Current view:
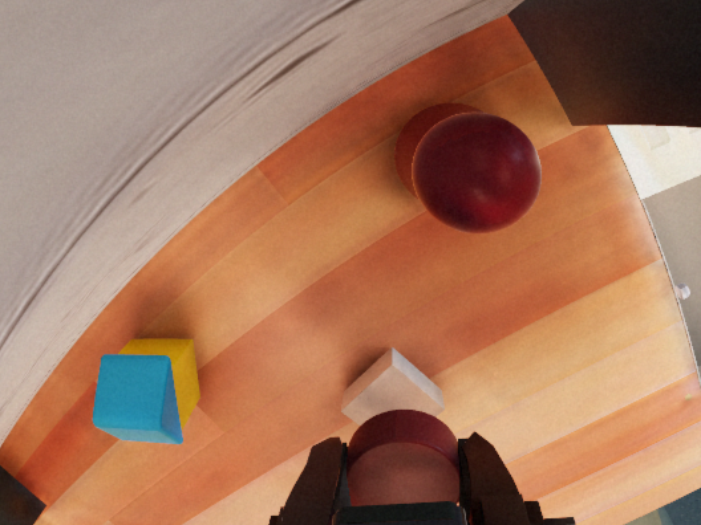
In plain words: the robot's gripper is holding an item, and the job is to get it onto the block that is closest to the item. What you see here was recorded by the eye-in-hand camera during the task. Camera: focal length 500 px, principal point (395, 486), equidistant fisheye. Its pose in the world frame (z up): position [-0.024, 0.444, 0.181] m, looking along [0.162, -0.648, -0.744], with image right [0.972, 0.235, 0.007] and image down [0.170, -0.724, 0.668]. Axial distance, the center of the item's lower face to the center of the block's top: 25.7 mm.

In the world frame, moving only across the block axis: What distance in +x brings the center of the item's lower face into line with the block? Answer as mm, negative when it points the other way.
-4.3

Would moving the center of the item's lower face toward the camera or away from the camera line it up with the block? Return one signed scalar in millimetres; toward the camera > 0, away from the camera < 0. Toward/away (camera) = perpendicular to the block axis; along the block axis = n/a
2.9

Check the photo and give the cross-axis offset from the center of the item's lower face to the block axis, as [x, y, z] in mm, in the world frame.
[-4.3, 1.9, 0.0]

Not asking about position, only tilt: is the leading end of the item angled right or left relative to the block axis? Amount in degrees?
Right, 1°

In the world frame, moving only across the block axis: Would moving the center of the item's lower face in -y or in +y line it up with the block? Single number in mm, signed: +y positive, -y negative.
1.9

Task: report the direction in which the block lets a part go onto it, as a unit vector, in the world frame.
[0.00, 0.00, -1.00]

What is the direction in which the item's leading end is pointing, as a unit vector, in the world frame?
[0.02, -0.04, -1.00]
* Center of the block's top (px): (392, 410)
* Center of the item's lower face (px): (403, 456)
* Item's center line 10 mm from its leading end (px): (403, 473)
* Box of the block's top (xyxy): [339, 363, 446, 452]
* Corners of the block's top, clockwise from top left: (339, 411), (392, 363), (446, 409), (393, 452)
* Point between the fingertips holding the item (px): (403, 457)
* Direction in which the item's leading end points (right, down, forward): [0.00, -0.64, 0.77]
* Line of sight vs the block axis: 33°
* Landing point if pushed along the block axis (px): (402, 416)
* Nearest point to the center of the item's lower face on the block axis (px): (393, 450)
